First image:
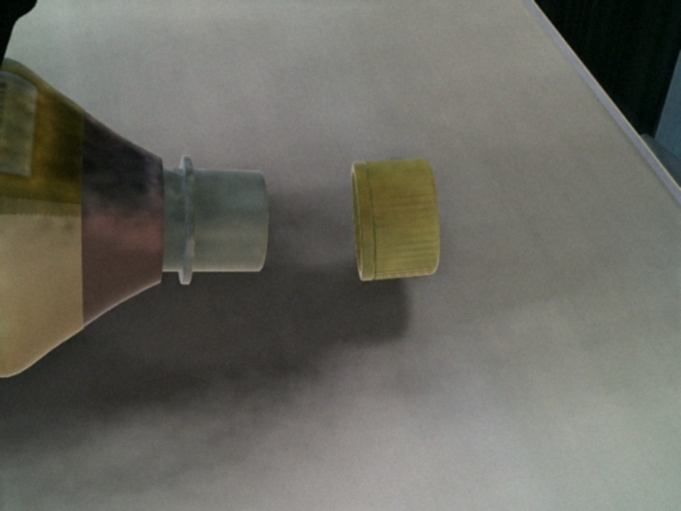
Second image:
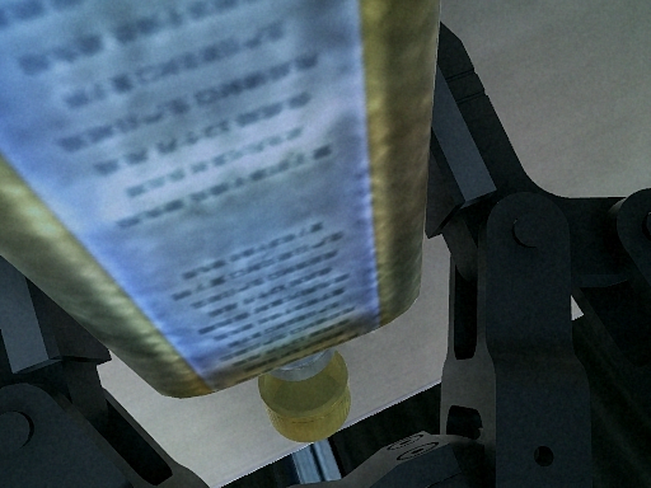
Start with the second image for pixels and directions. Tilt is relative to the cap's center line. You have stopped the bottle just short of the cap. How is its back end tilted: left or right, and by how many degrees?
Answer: Left, 3.5°
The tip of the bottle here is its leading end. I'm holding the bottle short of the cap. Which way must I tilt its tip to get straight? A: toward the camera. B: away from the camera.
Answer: A
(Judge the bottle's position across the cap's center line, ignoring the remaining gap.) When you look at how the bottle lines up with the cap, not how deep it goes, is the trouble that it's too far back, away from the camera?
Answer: No
